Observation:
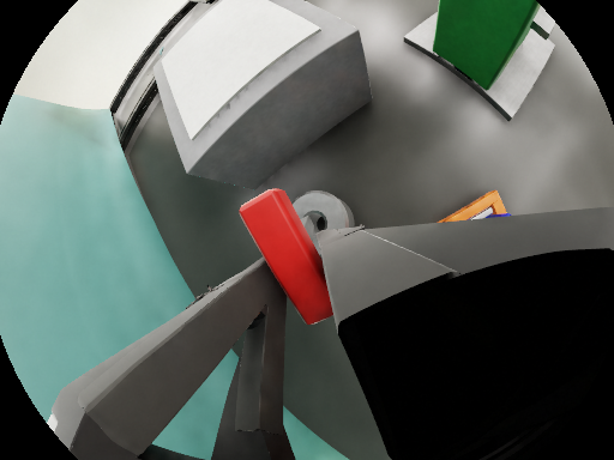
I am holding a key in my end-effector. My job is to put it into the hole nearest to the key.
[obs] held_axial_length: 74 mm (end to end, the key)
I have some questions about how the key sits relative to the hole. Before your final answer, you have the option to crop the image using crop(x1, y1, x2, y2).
crop(240, 180, 360, 300)
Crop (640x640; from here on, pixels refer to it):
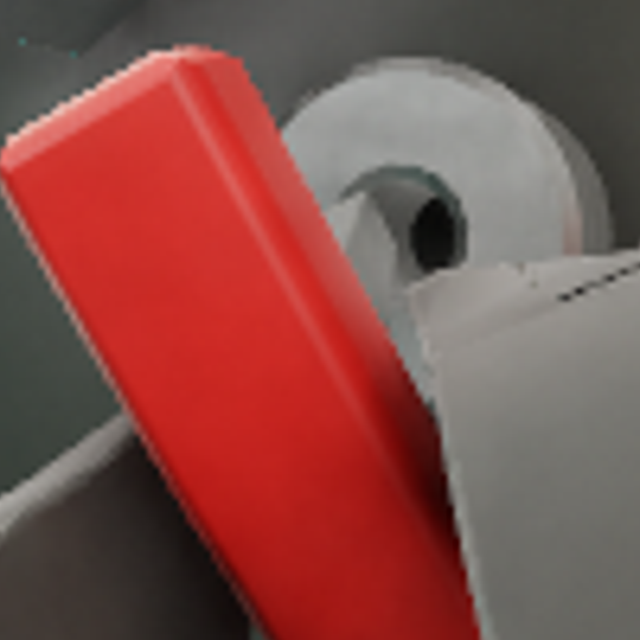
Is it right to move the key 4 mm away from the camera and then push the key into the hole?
No. That move goes the wrong way. Tilt the key's back end 9.9° up in the image and 16.5° away from the camera, pivoting on its leading end. Shift the key 4 mm towards the camera. Then slide it straight in.
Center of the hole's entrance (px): x=397, y=236
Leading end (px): x=352, y=235
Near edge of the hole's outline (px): x=463, y=238
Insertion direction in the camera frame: [0.33, -0.02, 0.94]
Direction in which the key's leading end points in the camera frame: [0.05, -0.20, 0.98]
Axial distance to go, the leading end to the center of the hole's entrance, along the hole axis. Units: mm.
Unclear at this size: roughly 0 to 11 mm. A closer look would help.
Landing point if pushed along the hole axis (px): x=369, y=235
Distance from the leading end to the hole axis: 4 mm
